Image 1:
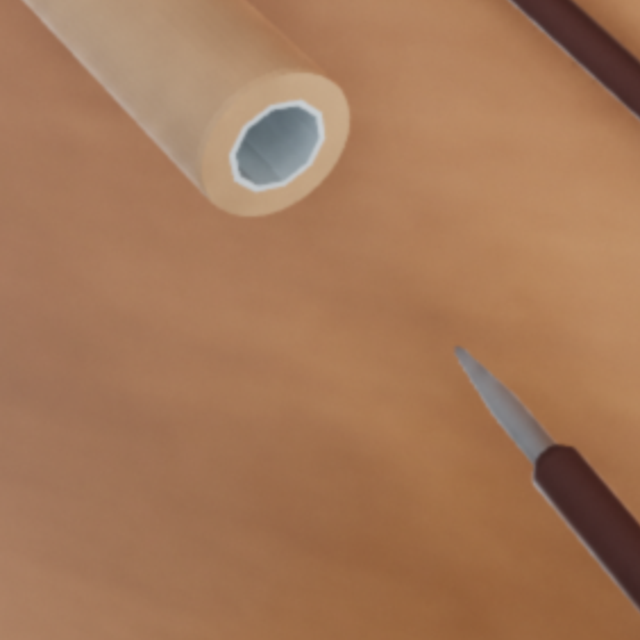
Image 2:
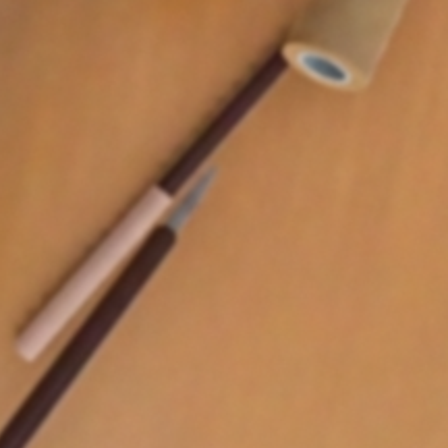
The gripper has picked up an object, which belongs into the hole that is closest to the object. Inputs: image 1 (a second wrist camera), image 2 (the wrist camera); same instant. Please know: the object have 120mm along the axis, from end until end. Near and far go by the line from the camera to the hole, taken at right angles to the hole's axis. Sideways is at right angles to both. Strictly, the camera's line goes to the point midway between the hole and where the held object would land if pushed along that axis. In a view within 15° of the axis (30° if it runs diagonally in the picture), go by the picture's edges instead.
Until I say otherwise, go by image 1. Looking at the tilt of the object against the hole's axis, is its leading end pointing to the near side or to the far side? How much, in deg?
Near side, 9°
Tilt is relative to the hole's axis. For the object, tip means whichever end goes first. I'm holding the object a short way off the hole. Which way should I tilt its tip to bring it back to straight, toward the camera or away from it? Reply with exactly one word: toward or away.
away
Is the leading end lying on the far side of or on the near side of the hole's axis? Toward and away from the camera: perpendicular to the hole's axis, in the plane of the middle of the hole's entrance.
Far side
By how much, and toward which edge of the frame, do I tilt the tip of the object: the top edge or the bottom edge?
4° toward the bottom edge
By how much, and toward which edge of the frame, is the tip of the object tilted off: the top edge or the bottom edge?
4° toward the top edge
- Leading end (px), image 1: (455, 346)
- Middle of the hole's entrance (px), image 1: (278, 146)
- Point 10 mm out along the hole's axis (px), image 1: (352, 219)
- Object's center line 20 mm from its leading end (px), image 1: (626, 550)
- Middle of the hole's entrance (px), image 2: (323, 68)
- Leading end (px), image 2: (217, 164)
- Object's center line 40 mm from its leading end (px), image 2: (33, 411)
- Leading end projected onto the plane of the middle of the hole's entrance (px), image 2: (276, 48)
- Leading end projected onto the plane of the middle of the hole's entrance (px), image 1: (311, 202)
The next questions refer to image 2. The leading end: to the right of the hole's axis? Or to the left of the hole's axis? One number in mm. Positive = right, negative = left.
-7
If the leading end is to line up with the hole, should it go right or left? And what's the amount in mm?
Right, 7 mm
